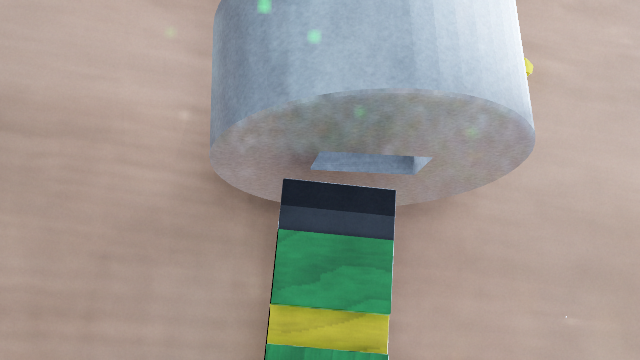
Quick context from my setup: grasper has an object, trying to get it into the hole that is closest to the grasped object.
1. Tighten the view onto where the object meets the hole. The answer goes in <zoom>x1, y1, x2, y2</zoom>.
<zoom>160, 40, 480, 360</zoom>
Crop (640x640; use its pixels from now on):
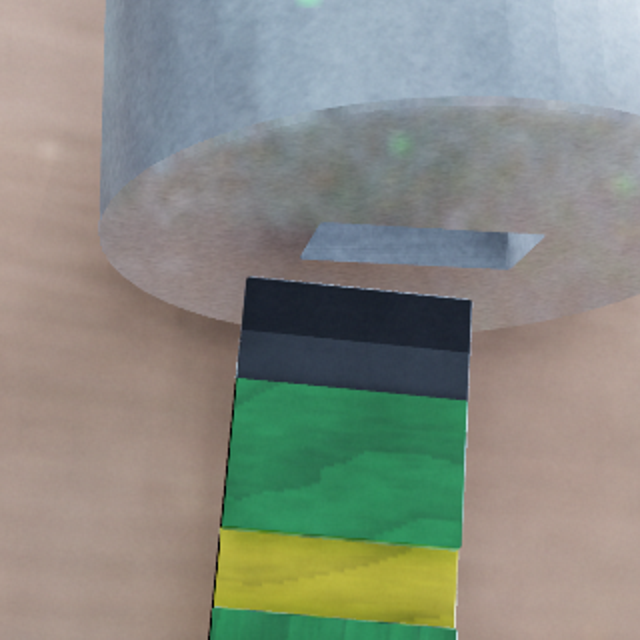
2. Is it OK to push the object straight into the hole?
Not yet. Swing the object's rear end 6° right, pivoting on its leading end. Twist it 8° clockwise, as seen from its rear end. Move the object 8.7 mm right. Then push it straight in.
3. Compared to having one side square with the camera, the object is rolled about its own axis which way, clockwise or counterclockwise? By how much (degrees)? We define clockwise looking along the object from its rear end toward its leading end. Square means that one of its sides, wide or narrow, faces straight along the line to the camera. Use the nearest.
clockwise, 5°
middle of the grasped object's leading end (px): [355, 301]
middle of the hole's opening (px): [420, 247]
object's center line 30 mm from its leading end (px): [337, 540]
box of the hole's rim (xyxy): [298, 222, 546, 269]
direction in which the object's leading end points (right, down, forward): [0.08, -0.94, 0.33]
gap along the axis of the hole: 7.1 mm
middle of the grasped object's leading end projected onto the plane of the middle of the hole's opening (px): [352, 249]
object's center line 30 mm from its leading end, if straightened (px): [364, 541]
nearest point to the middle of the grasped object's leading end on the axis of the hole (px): [423, 299]
